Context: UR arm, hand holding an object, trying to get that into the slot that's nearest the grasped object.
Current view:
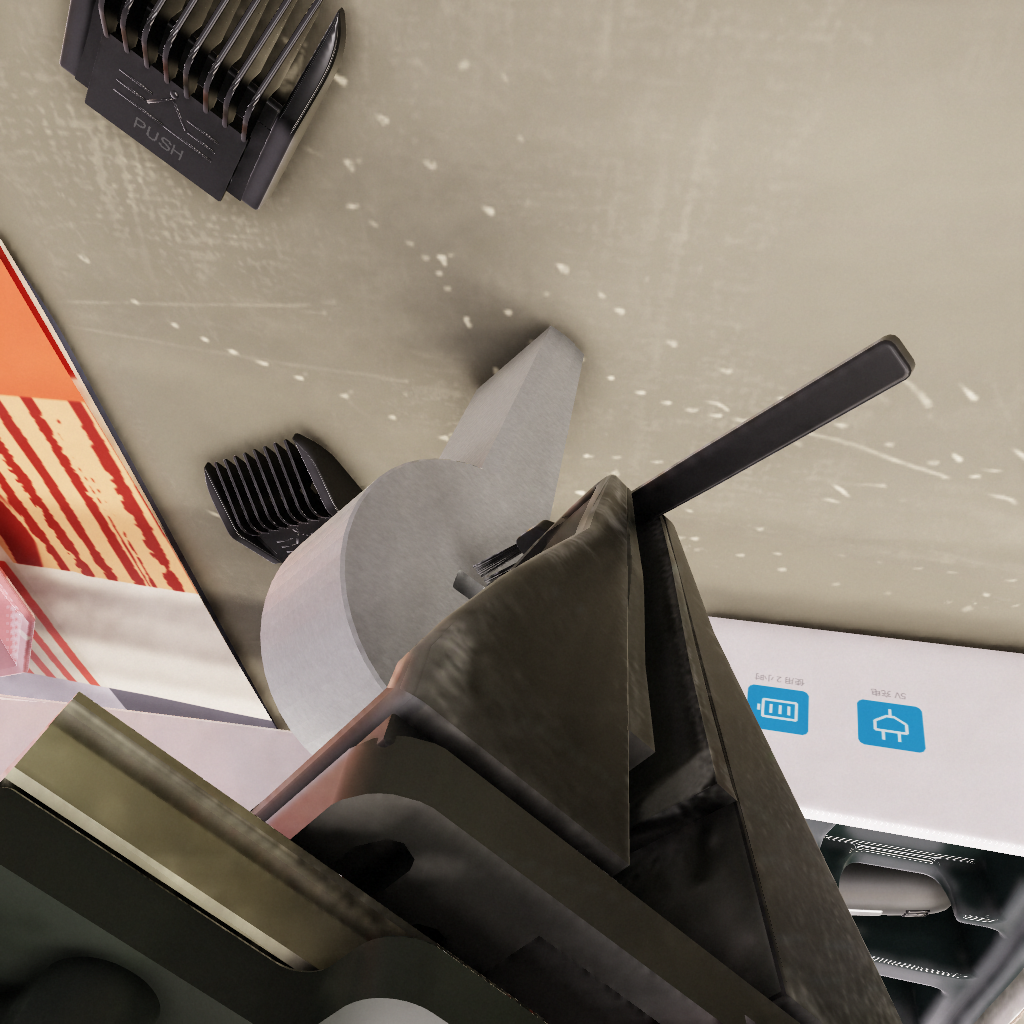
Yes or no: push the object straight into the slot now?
No. Twist the object 24.1 degrees counterclockwise, as seen from its back end. Then slide it straight in.
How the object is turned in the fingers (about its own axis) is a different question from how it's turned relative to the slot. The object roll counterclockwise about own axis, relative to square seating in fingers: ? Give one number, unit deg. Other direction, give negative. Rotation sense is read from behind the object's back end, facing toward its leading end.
-16.8
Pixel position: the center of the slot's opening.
[482, 597]
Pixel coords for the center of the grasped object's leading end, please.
[493, 592]
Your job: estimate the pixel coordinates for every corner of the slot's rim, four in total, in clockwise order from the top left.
[458, 568], [511, 606], [506, 625], [452, 587]
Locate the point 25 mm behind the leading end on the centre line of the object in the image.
[586, 537]
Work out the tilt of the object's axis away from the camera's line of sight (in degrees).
43.9
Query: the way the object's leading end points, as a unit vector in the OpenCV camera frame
[-0.61, 0.41, 0.67]
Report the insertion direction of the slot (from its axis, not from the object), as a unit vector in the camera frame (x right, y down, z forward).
[-0.62, 0.42, 0.67]
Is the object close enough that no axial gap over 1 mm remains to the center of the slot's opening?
no
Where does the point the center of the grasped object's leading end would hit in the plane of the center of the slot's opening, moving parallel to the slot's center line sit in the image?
[483, 597]
